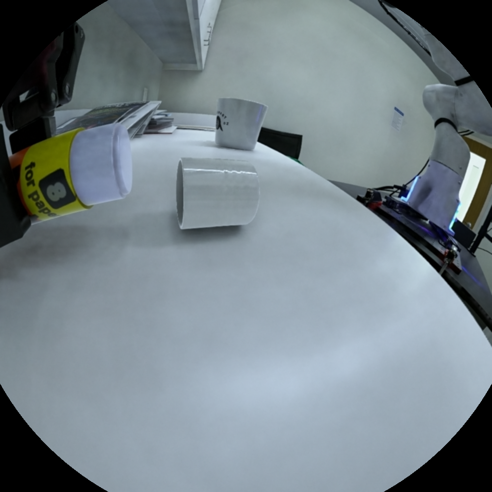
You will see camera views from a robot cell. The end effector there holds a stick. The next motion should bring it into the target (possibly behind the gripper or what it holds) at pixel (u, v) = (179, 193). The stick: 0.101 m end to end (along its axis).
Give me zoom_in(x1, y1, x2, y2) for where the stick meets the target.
zoom_in(0, 0, 250, 250)
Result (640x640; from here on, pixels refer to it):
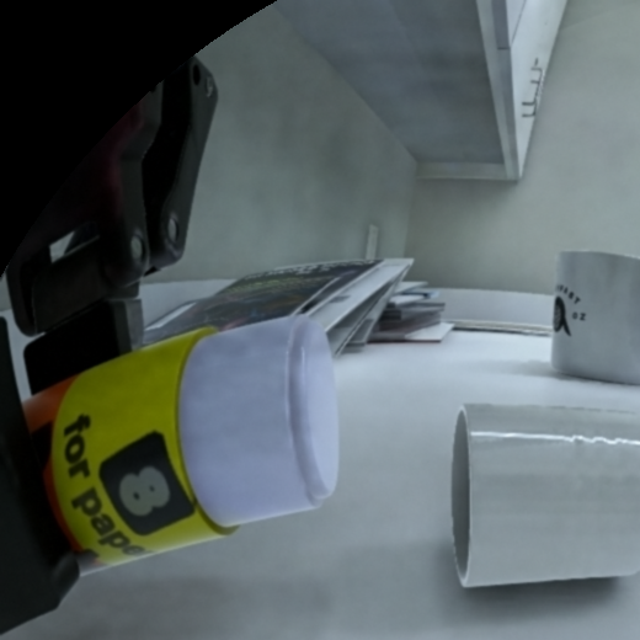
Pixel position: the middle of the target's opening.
(459,495)
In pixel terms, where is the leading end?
(325,408)
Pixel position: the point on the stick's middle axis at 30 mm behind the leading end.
(140,453)
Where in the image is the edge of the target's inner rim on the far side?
(451,489)
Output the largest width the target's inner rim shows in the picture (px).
171 px
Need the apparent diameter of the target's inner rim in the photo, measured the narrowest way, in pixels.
19 px
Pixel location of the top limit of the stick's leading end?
(323,322)
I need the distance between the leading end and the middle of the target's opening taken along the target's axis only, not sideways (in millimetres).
20.0 mm
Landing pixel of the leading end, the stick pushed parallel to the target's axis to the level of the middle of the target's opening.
(467,402)
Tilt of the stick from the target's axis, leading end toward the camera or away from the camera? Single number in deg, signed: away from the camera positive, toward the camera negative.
-2
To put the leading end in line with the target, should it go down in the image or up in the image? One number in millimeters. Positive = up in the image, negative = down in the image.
-13.9
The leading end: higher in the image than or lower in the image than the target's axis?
higher
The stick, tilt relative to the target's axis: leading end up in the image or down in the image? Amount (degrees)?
up, 5°
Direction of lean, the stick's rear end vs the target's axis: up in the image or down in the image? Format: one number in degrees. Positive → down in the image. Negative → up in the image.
+5
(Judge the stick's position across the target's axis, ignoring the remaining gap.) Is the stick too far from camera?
No
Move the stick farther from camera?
Yes
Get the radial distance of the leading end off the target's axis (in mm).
16.2 mm
